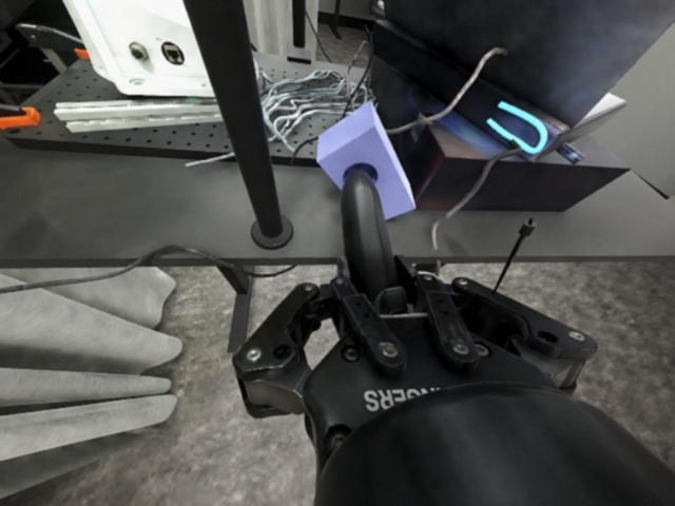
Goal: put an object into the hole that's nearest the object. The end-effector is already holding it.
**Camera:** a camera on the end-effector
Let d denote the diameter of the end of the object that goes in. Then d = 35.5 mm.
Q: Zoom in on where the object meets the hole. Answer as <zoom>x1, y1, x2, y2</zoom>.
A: <zoom>260, 140, 430, 310</zoom>
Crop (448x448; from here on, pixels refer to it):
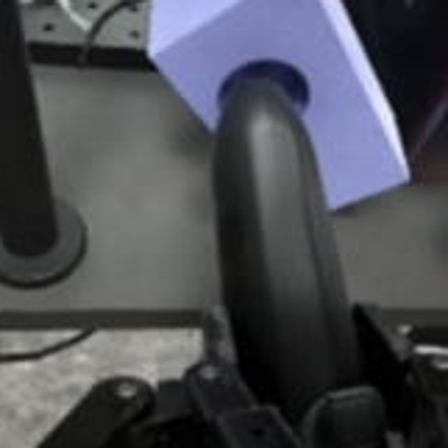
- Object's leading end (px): (253, 102)
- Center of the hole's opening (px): (262, 100)
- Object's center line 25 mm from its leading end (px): (260, 148)
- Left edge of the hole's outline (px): (216, 106)
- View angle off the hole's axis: 40°
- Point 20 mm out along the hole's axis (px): (265, 134)
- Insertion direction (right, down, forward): [0.00, -0.86, 0.52]
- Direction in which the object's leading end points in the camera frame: [-0.06, -0.86, 0.50]
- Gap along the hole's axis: 7.7 mm
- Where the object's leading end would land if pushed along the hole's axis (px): (252, 89)
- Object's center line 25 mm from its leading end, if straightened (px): (257, 147)
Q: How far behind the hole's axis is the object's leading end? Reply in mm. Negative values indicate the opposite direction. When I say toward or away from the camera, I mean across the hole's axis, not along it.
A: -5.8
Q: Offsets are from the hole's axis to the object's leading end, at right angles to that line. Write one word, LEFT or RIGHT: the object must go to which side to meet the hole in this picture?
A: RIGHT
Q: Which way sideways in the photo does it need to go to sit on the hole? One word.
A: right
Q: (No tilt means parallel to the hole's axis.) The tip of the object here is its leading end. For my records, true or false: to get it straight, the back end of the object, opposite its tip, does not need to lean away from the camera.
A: True
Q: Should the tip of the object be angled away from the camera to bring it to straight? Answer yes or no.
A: yes
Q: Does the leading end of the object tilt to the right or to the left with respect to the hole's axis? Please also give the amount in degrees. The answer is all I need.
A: 3° left
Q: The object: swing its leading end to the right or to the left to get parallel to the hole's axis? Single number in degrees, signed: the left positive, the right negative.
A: -3
